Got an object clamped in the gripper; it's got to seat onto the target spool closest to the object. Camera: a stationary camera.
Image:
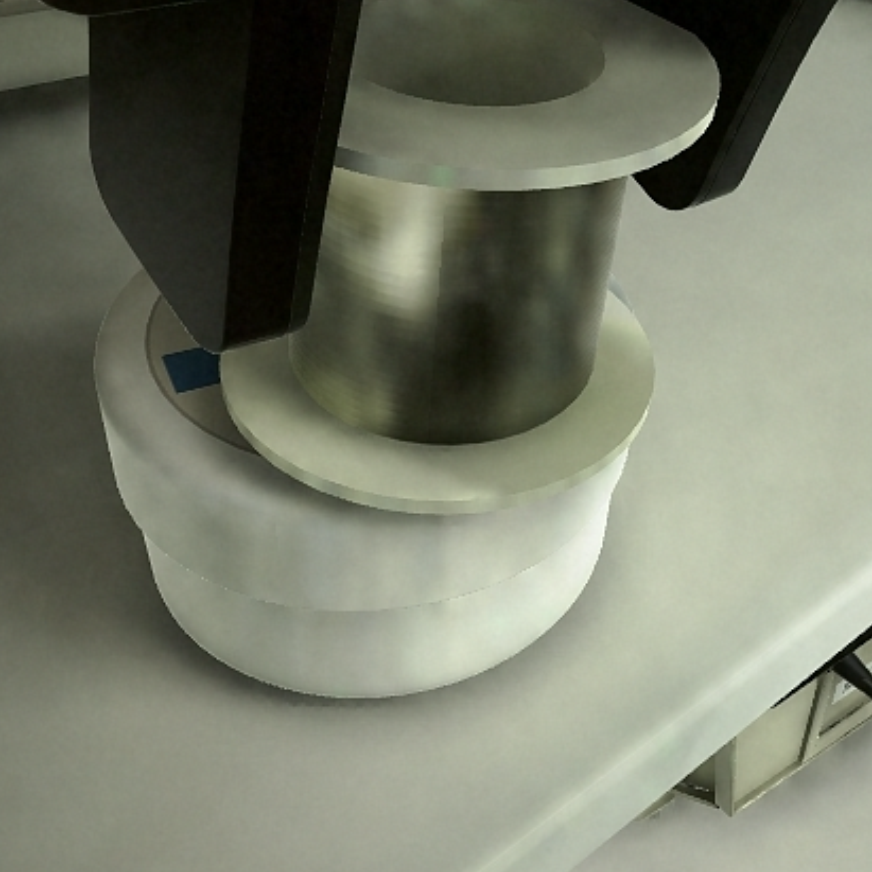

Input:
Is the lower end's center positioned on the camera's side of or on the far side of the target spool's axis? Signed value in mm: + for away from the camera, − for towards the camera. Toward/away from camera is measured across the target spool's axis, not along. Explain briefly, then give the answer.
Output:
Lower end at [444, 361], target spool at [383, 316]
Gap along the axis ≈ 2.1 mm
Pushed straight on, it lands at [443, 378]
Its miss has a component of 60.5 px towards the camera
Scale that way ≈ 5.64 px/mm
Offset = 60.5 / 5.64 = 10.7 mm
Final answer: -10.7
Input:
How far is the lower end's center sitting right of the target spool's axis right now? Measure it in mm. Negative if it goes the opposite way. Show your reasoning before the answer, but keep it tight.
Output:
Lower end at [444, 361], target spool at [383, 316]
Gap along the axis ≈ 2.1 mm
Pushed straight on, it lands at [443, 378]
Its miss has a component of 61.6 px right
Scale that way ≈ 9.87 px/mm
Offset = 61.6 / 9.87 = 6.2 mm
Final answer: 6.2
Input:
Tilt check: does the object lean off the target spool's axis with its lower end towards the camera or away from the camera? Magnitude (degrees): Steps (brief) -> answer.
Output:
If it were straight, the object would be seen about 54° from end-on
It's seen about 54° from end-on
Its rear end leans 54 - 54 = 0°
Final answer: 0°
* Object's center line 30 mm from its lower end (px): [457, 74]
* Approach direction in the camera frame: [-0.14, 0.78, 0.62]
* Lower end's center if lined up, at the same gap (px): [383, 299]
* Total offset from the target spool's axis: 12.4 mm
